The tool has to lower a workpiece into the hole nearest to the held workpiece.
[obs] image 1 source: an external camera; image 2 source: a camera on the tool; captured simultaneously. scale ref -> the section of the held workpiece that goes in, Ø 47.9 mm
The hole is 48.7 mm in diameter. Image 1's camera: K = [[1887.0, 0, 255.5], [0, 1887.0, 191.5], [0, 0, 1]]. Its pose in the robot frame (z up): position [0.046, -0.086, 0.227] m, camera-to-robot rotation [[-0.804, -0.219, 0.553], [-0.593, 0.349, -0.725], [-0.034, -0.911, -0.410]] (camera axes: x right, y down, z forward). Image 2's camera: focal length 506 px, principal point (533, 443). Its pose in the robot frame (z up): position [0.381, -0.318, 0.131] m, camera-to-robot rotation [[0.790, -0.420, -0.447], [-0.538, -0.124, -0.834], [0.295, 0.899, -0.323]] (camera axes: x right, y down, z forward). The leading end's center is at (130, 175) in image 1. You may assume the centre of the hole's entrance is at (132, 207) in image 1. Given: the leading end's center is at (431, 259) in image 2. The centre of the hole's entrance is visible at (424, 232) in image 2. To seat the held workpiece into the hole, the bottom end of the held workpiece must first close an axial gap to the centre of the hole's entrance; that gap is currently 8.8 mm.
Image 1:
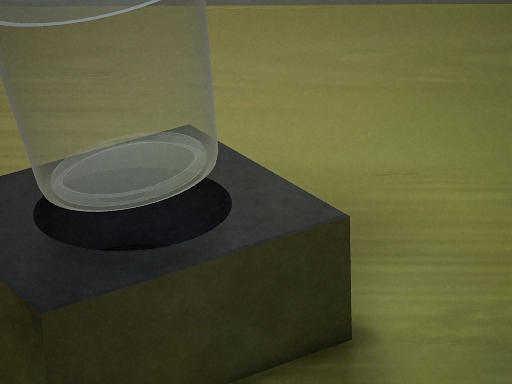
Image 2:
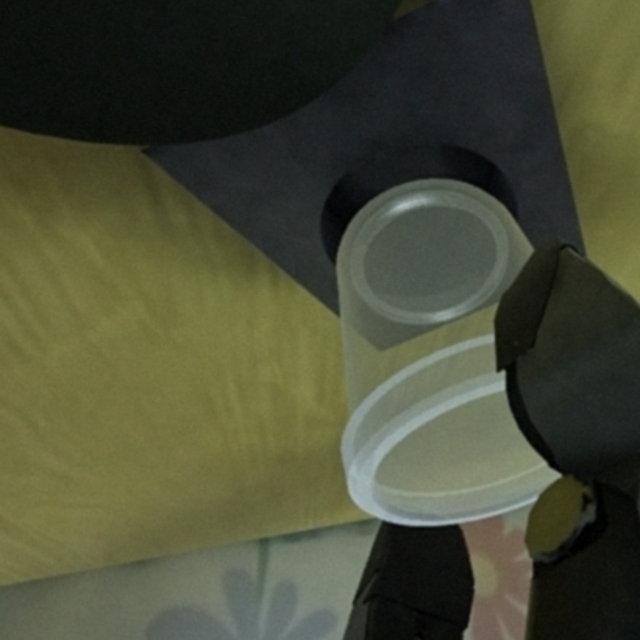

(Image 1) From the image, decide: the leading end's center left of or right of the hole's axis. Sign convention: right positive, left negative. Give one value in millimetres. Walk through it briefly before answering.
Leading end at (130, 175), hole at (132, 207)
Gap along the axis ≈ 8.8 mm
Pushed straight in, it lands at (132, 207)
Its miss has a component of 0.4 px left
Scale that way ≈ 4.09 px/mm
Offset = 0.4 / 4.09 = 0.1 mm
So: -0.1
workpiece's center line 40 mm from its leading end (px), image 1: (97, 20)
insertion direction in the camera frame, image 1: [0.03, 0.91, 0.41]
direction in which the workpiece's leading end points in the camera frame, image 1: [0.16, 0.90, 0.41]
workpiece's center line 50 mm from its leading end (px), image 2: (491, 429)
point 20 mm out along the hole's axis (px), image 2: (443, 297)
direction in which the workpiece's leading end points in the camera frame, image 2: [-0.33, -0.84, 0.43]
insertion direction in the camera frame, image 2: [-0.29, -0.90, 0.32]
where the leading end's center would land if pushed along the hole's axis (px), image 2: (423, 232)
